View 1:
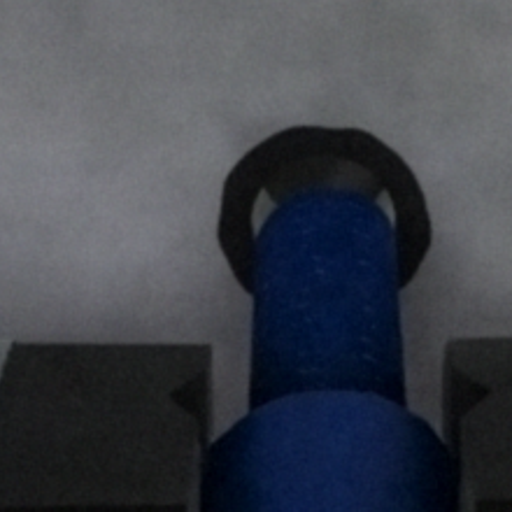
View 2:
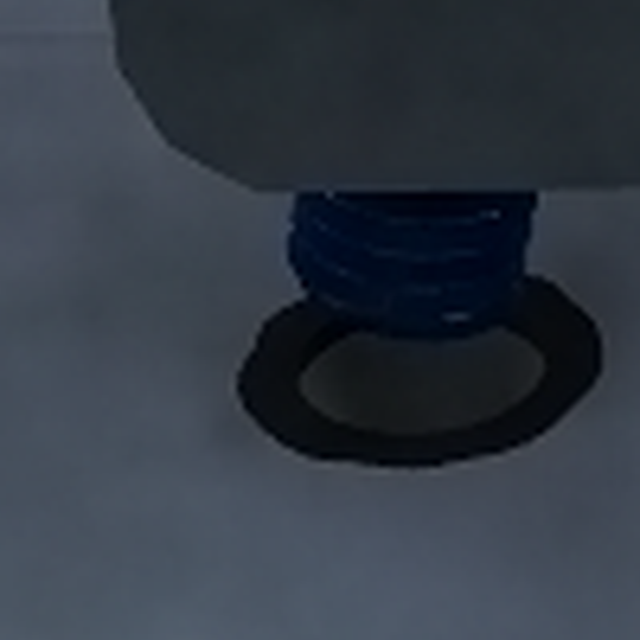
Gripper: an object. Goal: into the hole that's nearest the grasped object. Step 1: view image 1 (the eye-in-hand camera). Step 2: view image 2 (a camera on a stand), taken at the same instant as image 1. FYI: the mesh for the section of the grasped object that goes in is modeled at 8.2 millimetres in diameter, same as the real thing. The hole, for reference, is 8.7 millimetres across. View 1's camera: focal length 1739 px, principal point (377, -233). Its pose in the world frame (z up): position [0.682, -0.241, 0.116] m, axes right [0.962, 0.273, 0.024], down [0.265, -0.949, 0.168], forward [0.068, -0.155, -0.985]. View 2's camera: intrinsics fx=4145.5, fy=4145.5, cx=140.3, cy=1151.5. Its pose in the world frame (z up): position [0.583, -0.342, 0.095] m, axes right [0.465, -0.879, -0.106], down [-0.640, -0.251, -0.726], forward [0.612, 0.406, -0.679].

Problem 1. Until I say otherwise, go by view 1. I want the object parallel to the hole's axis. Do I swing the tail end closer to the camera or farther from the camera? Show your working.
If it were straight, the object would be seen about 25° from end-on
It's seen about 36° from end-on
Its tail end leans 36 - 25 = 11° farther from the camera, so its leading end points closer to the camera
Final answer: Closer
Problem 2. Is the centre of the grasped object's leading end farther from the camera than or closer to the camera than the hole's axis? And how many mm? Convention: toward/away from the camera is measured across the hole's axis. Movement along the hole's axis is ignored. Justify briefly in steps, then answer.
View 1: leading end at (325, 240), hole at (323, 223)
View 2: leading end at (402, 276), hole at (421, 362)
Let g be the gap along the axis, d the offset away from view 1's camera, and s the offset to the right in view 1
s ≈ 0.2 mm
In view 1 it looks 0.9 mm out along the axis: 0.41 g + 0.91 d = 0.9
In view 2 it looks 2.9 mm out along the axis: 0.84 g - 0.12 d + 0.52 s = 2.9
Solving: g = 3.3 mm, d = -0.5 mm
Final answer: 0.5 mm closer
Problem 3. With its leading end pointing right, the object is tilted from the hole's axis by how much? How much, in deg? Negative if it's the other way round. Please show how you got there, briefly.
Leading end at (325, 240)
20 mm back along its center line: (328, 492)
If it were straight, that would be at (323, 422)
The difference has a component of 6.6 px right
At about 20.74 px/mm, that's 6.6 / 20.74 = 0.3 mm
Its tail end leans asin(0.3 / 20) = 1° that way, so its leading end points left
Final answer: -1
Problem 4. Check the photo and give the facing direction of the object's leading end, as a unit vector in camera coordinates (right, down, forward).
[-0.04, -0.36, 0.93]
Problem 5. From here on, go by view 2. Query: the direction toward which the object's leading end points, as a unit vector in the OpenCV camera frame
[-0.09, 0.71, 0.70]
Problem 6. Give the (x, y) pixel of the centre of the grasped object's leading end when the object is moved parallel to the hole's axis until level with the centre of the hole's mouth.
(408, 359)
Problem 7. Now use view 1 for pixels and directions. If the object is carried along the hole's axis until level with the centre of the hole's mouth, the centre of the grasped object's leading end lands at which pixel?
(325, 216)
